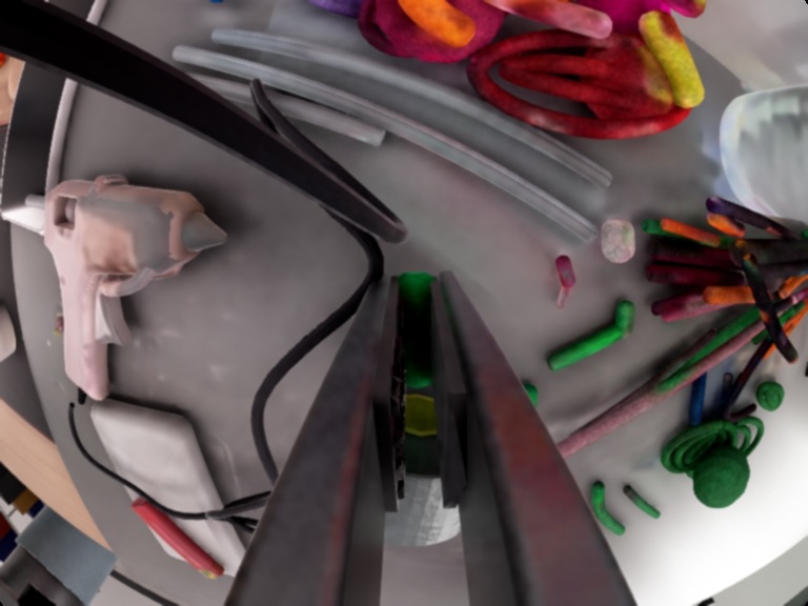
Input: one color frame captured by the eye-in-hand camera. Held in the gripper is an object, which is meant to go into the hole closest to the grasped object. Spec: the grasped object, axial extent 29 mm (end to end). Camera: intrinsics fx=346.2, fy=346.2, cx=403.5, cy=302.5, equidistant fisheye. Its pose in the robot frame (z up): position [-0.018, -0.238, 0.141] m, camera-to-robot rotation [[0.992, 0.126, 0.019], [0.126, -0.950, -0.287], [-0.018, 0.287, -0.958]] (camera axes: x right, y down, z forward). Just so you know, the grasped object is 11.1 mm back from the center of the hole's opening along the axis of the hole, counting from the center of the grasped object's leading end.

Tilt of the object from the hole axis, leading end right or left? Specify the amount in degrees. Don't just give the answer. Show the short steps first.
Leading end at [417, 383]
20 mm back along its center line: [415, 308]
If it were straight, that would be at [429, 311]
The difference has a component of 14.2 px left
At about 4.12 px/mm, that's 14.2 / 4.12 = 3.4 mm
Its back end leans asin(3.4 / 20) = 10° that way, so its leading end points right
=> right, 10°
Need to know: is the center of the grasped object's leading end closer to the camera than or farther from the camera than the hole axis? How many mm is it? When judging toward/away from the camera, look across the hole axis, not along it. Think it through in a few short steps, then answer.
Leading end at [417, 383], hole at [419, 413]
Gap along the axis ≈ 11.1 mm
Pushed straight in, it lands at [411, 417]
Its miss has a component of 5.1 px closer to the camera
Scale that way ≈ 2.02 px/mm
Offset = 5.1 / 2.02 = 2.5 mm
=> closer, 2.5 mm
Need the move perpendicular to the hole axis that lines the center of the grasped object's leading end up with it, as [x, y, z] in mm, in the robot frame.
[2.1, 0.0, -2.3]
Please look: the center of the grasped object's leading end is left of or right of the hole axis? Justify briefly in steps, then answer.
Leading end at [417, 383], hole at [419, 413]
Gap along the axis ≈ 11.1 mm
Pushed straight in, it lands at [411, 417]
Its miss has a component of 6.6 px left
Scale that way ≈ 3.59 px/mm
Offset = 6.6 / 3.59 = 1.8 mm
=> left
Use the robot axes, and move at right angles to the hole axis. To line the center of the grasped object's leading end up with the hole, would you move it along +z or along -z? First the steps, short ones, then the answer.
Move right ≈ 1.8 mm, along [0.99, 0.00, 0.11]
Move farther from the camera ≈ 2.5 mm, along [0.11, 0.00, -0.99]
z: 1.8 × 0.11 + 2.5 × -0.99 = -2.3 mm
=> -z
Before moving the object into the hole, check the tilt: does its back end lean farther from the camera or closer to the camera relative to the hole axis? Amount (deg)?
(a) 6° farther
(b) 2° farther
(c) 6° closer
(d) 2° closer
a
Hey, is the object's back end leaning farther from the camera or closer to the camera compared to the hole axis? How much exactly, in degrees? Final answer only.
farther, 6°
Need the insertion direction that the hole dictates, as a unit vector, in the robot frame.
[0.00, -1.00, 0.00]
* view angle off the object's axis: 67°
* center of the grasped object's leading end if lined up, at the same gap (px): [425, 379]
